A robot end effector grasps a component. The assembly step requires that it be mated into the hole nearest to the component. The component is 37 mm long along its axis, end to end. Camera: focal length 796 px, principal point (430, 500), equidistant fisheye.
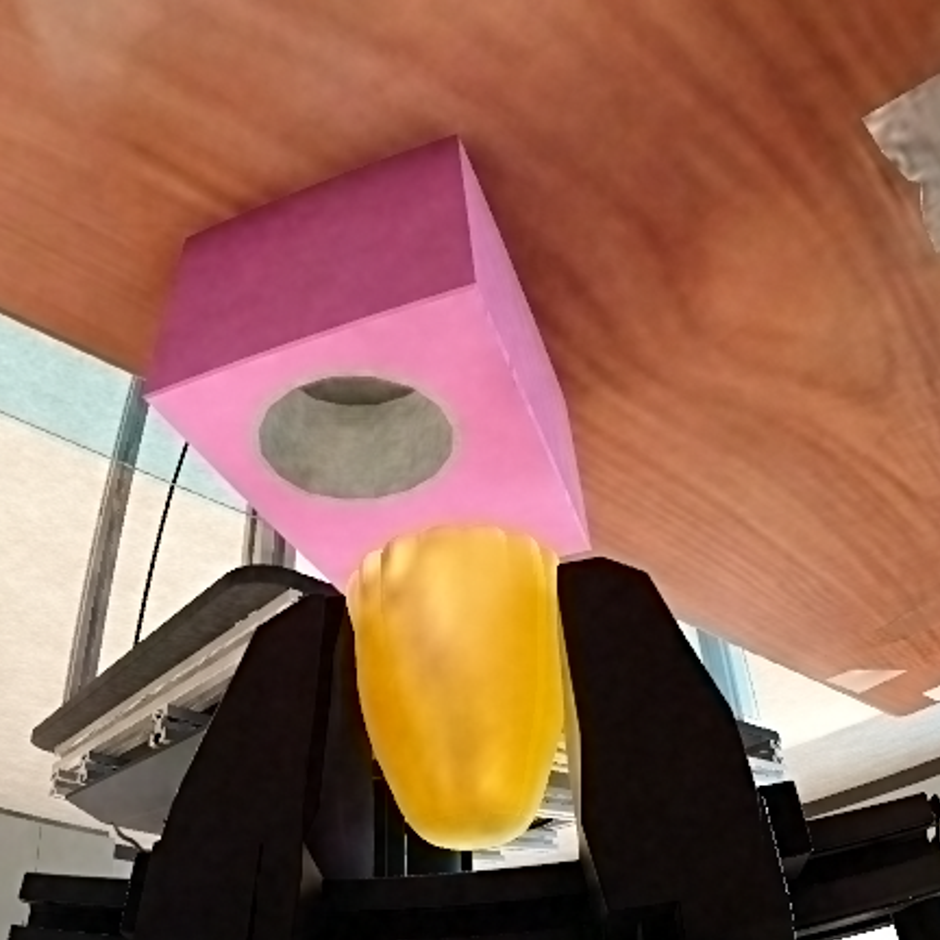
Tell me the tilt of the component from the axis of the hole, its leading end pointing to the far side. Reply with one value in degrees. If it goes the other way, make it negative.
5

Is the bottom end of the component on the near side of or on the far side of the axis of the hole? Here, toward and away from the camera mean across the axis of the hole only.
near side

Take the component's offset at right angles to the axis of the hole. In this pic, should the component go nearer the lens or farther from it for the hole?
Farther

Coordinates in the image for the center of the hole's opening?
(354, 443)

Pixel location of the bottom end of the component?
(454, 587)

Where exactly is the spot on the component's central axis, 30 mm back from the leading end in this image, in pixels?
(469, 790)

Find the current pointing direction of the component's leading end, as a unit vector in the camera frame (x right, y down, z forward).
[-0.04, -0.77, 0.63]

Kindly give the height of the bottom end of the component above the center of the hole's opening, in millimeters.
28.5 mm

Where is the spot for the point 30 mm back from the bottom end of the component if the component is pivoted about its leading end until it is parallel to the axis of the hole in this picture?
(466, 796)

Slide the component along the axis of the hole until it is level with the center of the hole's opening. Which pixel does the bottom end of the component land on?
(445, 429)
